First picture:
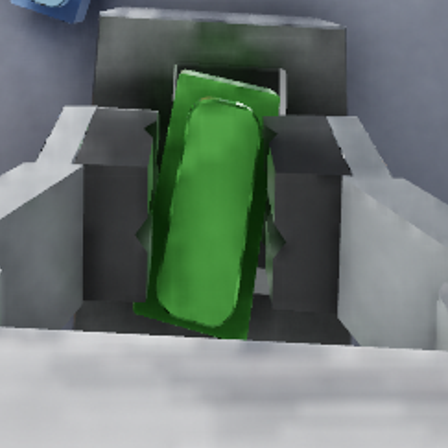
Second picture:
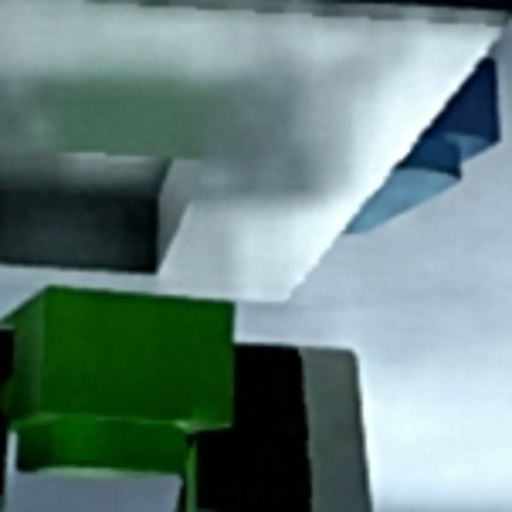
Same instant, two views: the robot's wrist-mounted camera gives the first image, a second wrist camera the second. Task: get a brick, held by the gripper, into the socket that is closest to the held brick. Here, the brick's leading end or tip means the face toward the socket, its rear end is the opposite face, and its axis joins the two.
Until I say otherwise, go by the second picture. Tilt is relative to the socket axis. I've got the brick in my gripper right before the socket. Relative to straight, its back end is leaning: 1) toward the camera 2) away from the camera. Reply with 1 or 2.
2

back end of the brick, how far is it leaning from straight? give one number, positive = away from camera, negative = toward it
+6°

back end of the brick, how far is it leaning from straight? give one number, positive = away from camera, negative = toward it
+6°

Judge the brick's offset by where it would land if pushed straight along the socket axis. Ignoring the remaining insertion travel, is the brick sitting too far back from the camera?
Yes.

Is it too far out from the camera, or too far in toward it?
Too far out from the camera, 1.5 mm.

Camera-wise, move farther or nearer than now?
Nearer

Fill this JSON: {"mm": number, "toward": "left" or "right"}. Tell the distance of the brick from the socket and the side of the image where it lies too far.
{"mm": 3.1, "toward": "right"}

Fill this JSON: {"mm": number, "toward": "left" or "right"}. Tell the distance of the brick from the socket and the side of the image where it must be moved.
{"mm": 3.1, "toward": "left"}
